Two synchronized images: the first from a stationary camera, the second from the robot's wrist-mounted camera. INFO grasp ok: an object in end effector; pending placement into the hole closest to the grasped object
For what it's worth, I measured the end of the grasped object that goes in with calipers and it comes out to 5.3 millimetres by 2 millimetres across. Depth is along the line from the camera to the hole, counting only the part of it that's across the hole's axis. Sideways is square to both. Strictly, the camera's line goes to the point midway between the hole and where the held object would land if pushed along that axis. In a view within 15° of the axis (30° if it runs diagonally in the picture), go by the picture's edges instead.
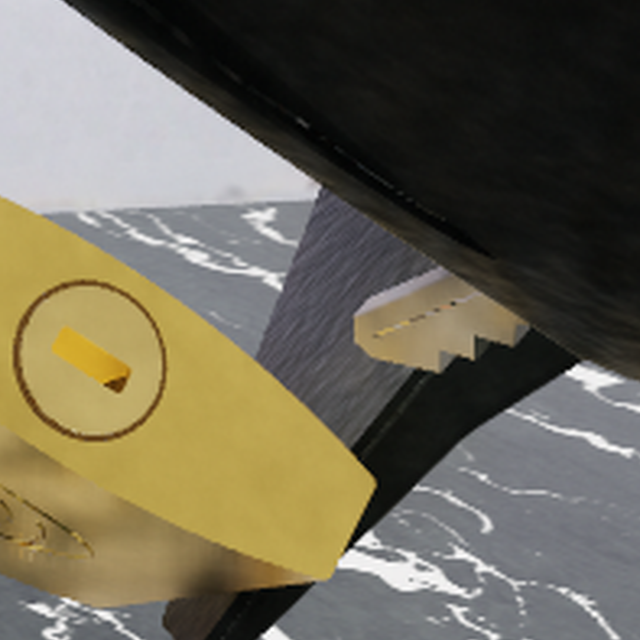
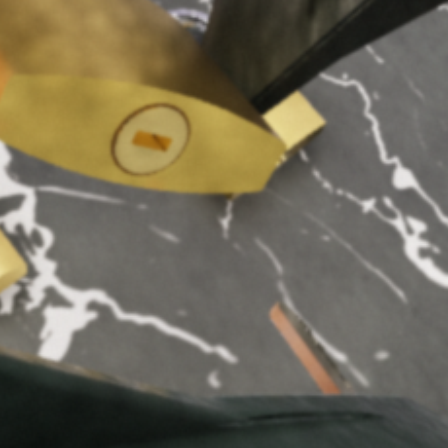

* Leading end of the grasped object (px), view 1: x=369, y=337
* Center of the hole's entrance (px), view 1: x=91, y=360
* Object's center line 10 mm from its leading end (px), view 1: x=468, y=299
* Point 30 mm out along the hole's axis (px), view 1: x=310, y=277
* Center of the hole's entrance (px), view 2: x=151, y=141
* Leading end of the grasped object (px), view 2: x=277, y=307
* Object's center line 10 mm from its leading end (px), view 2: x=315, y=359
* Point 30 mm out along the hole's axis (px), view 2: x=254, y=276
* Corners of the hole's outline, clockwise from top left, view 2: x=137, y=130, x=173, y=138, x=166, y=151, x=129, y=144
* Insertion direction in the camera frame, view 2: [-0.52, -0.63, 0.58]
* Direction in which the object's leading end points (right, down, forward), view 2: [-0.49, -0.62, 0.61]
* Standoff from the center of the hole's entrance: 33 mm
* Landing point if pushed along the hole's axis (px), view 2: x=165, y=160
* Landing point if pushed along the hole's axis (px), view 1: x=119, y=415
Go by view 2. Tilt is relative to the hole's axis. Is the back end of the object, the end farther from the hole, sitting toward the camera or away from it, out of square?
Toward the camera
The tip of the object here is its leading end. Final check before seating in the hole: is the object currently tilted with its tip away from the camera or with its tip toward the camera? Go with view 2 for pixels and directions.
It is tilted with its tip 2° away from the camera.
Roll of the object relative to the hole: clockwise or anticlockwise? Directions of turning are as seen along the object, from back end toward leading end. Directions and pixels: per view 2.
Clockwise
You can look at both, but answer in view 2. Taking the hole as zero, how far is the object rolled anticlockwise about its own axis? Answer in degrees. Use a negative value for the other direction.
-11
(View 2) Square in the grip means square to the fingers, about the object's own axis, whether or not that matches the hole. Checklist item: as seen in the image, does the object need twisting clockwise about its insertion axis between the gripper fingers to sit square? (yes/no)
No
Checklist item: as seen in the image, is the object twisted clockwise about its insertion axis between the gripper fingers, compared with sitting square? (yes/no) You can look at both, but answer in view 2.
Yes
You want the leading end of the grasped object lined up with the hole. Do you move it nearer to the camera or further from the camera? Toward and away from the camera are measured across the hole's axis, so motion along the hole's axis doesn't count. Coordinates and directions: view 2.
Nearer
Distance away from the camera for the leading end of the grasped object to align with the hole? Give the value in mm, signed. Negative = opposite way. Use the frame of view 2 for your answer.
-4
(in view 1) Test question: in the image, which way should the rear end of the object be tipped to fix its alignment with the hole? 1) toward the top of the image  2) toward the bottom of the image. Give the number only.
2
